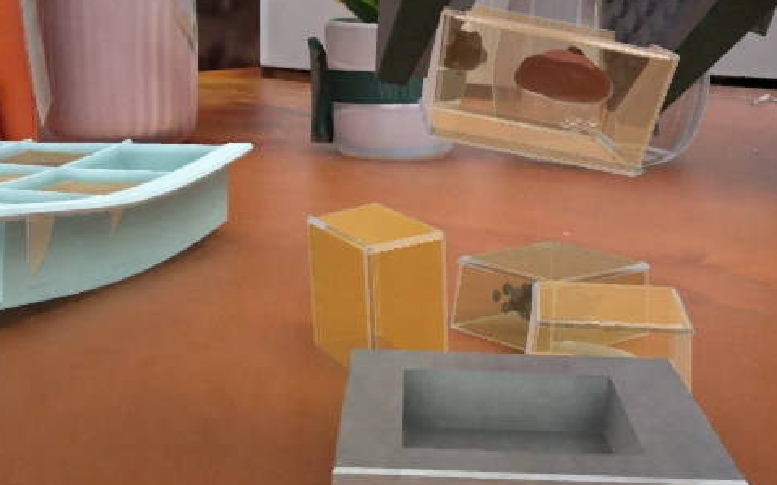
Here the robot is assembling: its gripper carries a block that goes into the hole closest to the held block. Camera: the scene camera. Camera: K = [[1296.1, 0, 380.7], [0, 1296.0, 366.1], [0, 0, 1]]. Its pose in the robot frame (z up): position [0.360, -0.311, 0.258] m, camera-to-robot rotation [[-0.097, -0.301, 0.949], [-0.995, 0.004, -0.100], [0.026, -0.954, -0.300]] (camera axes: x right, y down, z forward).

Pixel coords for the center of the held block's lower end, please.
(521, 140)
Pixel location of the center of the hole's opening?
(514, 408)
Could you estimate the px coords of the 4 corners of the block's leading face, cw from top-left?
(415, 106), (601, 142), (643, 180), (424, 138)
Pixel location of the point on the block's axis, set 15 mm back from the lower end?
(545, 29)
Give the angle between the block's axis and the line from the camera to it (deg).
83°
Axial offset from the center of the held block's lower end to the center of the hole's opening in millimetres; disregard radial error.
37 mm
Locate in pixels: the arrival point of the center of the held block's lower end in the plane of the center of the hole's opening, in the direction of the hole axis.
(505, 399)
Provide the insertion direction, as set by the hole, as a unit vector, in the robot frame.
[0.00, 0.00, -1.00]
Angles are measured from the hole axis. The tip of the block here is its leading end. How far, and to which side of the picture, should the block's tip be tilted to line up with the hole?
9° to the right
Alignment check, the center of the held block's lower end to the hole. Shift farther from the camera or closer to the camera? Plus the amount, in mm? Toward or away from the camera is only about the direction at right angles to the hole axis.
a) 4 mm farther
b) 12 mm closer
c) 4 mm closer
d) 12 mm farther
c
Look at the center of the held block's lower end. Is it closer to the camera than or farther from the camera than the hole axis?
farther
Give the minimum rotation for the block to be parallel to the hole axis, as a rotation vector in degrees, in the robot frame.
[-9, 2, 0]
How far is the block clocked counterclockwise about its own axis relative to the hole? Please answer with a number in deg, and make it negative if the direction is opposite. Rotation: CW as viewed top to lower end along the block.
2
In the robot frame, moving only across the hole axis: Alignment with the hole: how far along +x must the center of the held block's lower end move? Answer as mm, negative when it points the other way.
-4
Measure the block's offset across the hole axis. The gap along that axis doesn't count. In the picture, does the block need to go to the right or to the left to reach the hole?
It needs to go to the right.
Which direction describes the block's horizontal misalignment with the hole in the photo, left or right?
Left
